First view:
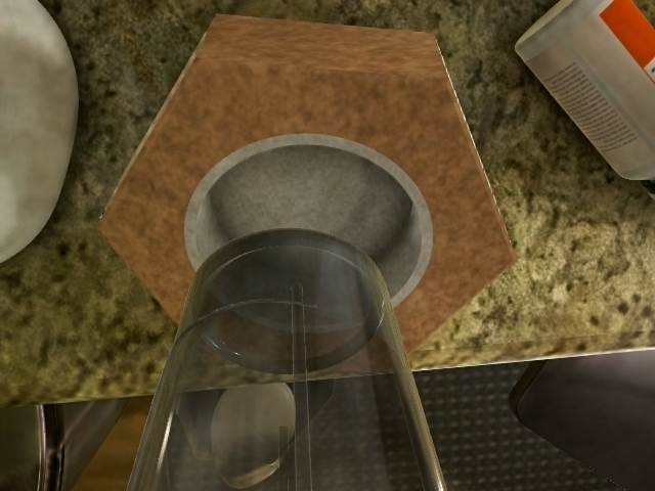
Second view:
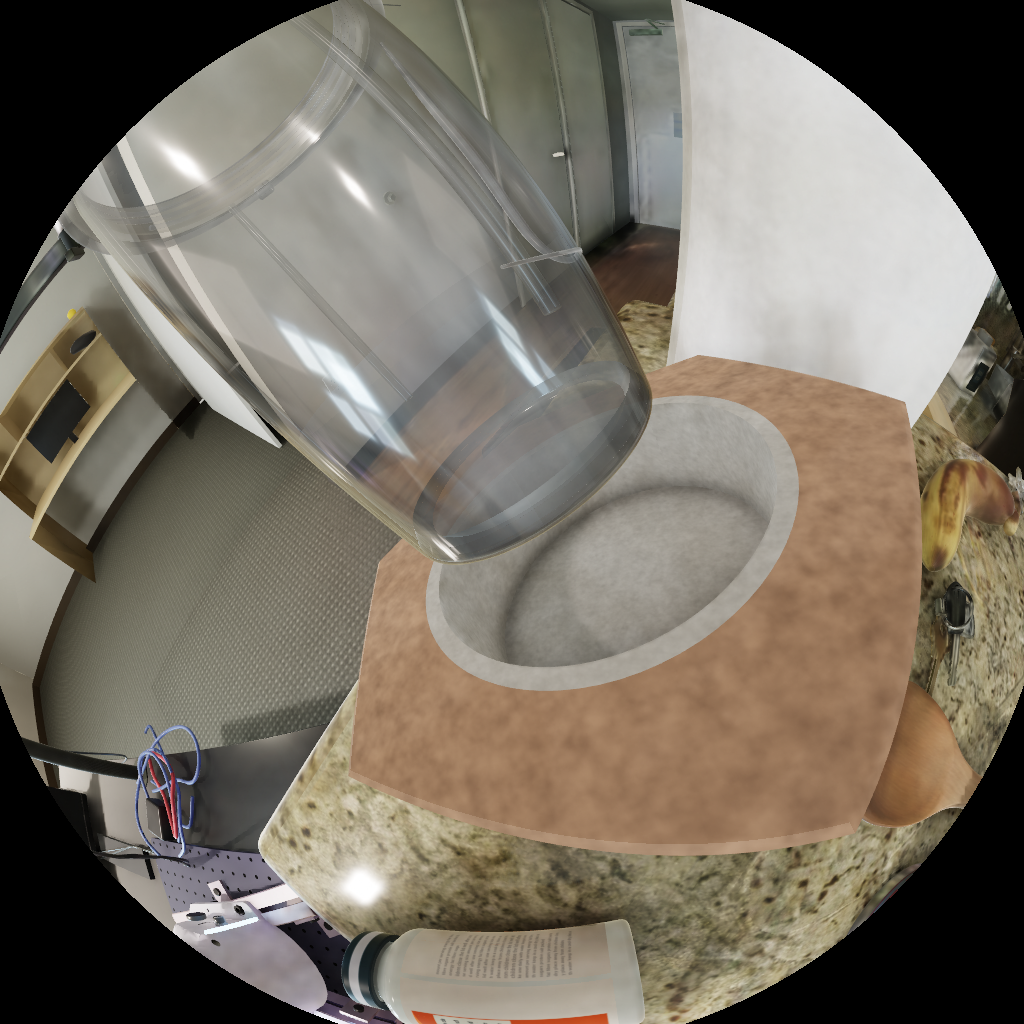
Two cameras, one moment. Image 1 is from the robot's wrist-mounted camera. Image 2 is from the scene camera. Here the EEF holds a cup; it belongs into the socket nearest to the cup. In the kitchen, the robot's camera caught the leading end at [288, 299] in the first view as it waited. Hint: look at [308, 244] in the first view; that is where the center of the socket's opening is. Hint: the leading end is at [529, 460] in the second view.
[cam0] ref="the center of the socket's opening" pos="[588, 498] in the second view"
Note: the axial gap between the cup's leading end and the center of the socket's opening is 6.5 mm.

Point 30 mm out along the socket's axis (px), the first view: [305, 302]
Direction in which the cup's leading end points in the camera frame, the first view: [-0.05, -0.65, 0.76]
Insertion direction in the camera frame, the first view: [0.01, -0.61, 0.80]
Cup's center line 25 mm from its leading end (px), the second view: [469, 384]
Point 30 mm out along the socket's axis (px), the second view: [517, 378]
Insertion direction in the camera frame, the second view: [0.51, 0.73, 0.46]
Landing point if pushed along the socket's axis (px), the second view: [541, 479]
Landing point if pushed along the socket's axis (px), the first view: [289, 288]
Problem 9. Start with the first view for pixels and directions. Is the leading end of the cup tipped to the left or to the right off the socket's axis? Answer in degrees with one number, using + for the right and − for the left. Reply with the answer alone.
-4
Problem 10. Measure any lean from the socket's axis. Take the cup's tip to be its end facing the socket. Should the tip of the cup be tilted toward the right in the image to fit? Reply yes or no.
yes
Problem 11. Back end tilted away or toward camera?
away
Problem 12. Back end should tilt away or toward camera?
toward
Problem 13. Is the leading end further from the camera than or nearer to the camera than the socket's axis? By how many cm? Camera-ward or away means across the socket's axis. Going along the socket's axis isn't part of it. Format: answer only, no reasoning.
2.1 cm further
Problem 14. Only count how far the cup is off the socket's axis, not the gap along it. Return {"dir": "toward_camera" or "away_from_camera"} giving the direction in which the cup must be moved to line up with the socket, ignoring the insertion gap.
{"dir": "toward_camera"}
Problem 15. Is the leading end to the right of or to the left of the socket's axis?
Left
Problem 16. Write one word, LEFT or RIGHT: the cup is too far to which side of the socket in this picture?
LEFT
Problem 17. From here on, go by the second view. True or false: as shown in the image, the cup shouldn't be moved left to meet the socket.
True
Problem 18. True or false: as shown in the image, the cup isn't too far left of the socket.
False
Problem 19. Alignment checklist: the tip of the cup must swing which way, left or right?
left
